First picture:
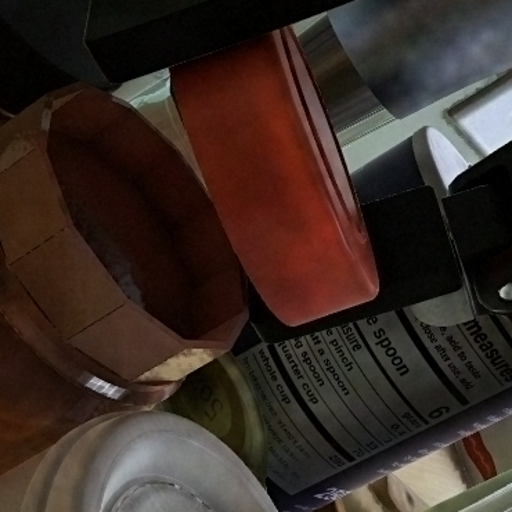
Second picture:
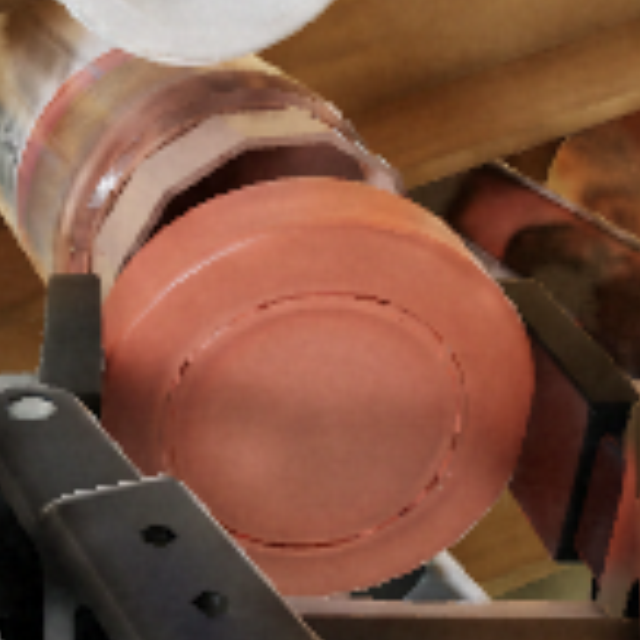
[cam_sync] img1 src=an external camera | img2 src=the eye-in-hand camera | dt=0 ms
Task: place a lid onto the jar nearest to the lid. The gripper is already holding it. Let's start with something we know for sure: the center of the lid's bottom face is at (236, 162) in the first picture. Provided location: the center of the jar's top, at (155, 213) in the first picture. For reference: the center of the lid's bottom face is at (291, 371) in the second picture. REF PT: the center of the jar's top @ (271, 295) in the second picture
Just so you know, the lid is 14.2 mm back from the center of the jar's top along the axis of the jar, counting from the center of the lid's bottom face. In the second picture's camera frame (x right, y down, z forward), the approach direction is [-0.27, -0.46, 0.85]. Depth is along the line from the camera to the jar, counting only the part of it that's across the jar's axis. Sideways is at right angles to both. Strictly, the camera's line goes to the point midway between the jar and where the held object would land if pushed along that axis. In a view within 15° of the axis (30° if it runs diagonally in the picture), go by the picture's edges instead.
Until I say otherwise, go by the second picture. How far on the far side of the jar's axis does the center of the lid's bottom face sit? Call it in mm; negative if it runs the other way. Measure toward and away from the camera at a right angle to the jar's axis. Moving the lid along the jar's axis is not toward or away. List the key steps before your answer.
The second picture: leading end at (291, 371), jar at (271, 295)
The first picture: leading end at (236, 162), jar at (155, 213)
Let g be the gap along the axis, d the offset away from the second picture's camera, and s the offset to the right in the second picture
s ≈ -5.1 mm
In the second picture it looks 9.1 mm out along the axis: 0.59 g + 0.81 d + 0.02 s = 9.1
In the first picture it looks 15.1 mm out along the axis: 0.9 g + 0.11 d - 0.42 s = 15.1
Solving: g = 14.3 mm, d = 1.0 mm
Final answer: 1.0
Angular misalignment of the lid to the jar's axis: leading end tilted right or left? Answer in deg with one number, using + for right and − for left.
11
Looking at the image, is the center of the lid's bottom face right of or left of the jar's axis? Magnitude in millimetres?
Left, 5.1 mm
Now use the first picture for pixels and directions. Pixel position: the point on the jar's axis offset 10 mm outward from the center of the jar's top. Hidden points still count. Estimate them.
(204, 181)
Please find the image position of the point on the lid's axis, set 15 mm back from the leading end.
(324, 130)
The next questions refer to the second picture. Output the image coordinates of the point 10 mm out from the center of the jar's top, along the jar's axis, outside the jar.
(301, 327)
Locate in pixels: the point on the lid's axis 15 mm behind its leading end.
(312, 432)
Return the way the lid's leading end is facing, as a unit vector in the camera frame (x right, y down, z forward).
[0.00, -0.48, 0.88]
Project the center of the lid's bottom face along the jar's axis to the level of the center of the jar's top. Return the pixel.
(249, 323)
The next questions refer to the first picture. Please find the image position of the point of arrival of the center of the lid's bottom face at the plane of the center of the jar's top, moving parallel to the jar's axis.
(168, 207)
